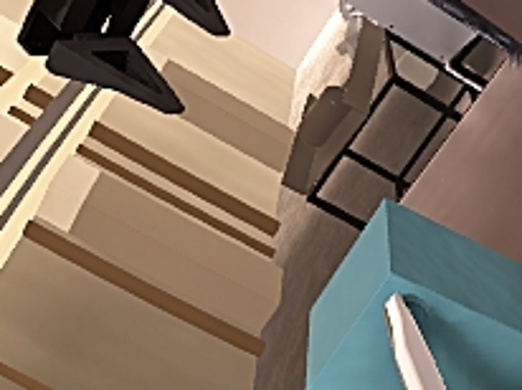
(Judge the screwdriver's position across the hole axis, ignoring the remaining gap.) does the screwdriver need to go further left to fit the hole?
no
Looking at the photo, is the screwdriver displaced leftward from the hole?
Yes
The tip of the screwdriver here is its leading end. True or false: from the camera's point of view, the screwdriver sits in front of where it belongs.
True
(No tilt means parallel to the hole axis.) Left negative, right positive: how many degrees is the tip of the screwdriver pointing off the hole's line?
-9°
